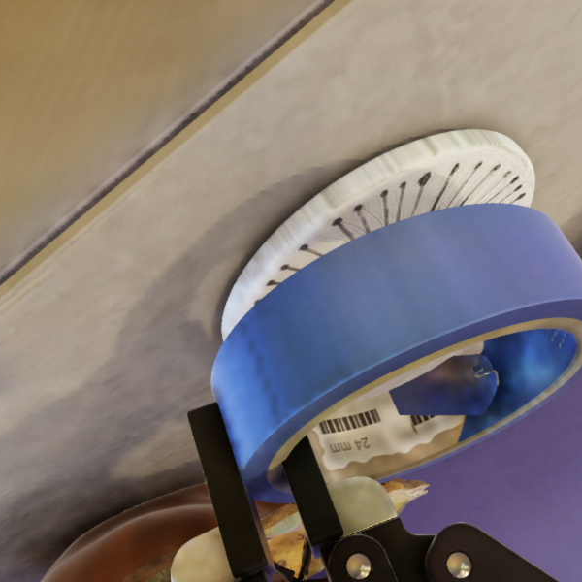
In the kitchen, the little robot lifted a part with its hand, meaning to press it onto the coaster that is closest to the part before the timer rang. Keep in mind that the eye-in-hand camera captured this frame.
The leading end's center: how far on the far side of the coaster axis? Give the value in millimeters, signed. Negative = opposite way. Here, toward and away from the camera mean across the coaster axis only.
-20
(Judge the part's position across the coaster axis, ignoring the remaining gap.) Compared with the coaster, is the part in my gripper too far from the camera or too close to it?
It's too close to the camera.
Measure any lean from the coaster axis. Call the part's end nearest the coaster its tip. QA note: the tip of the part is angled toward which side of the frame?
Right
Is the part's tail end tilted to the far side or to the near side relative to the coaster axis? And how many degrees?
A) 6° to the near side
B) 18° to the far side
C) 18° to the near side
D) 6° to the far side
A
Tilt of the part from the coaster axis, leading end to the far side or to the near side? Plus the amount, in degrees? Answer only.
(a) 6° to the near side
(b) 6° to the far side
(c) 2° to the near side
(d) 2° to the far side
b
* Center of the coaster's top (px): [389, 285]
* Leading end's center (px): [391, 337]
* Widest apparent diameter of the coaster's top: 358 px
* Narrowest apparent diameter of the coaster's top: 142 px
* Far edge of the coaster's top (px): [415, 330]
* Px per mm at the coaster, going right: 3.3
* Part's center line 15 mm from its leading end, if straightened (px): [423, 385]
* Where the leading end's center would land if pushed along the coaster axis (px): [351, 275]
